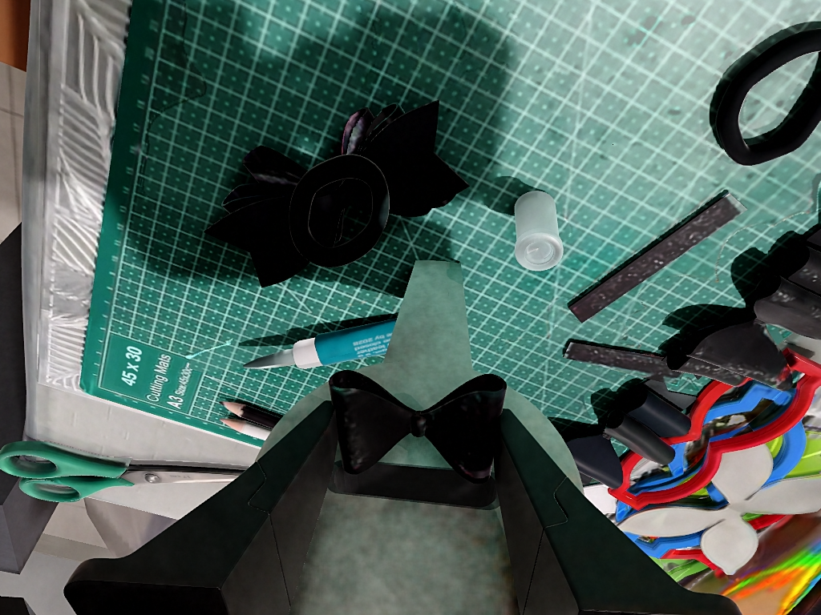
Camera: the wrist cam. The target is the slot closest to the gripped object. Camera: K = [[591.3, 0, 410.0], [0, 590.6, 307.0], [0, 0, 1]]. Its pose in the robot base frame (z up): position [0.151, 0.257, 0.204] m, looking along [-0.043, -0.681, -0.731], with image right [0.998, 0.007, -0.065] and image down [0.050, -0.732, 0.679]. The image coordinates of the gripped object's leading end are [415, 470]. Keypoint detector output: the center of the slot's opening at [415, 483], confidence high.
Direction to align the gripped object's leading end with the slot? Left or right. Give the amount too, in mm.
0 mm
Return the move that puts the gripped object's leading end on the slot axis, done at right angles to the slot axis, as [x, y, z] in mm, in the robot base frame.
[0.2, 0.0, 3.8]
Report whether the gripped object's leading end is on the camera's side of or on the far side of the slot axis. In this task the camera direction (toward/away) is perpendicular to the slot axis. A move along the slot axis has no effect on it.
far side
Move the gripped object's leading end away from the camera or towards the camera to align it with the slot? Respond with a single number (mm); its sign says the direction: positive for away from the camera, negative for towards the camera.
-4
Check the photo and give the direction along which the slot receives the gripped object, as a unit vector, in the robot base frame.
[0.00, -1.00, 0.00]
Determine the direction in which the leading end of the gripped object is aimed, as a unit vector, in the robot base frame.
[0.01, -0.98, 0.21]
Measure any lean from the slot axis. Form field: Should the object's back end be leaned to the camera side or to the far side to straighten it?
The back end should be leaned 12° to the camera side.
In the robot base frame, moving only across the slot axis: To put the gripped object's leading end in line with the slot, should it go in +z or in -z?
+z
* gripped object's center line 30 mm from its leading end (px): [417, 391]
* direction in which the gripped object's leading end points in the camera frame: [-0.01, 0.86, 0.51]
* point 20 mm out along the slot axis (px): [416, 445]
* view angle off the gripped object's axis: 44°
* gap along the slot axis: 1 mm
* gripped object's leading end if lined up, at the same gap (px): [415, 481]
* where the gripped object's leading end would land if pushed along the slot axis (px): [415, 472]
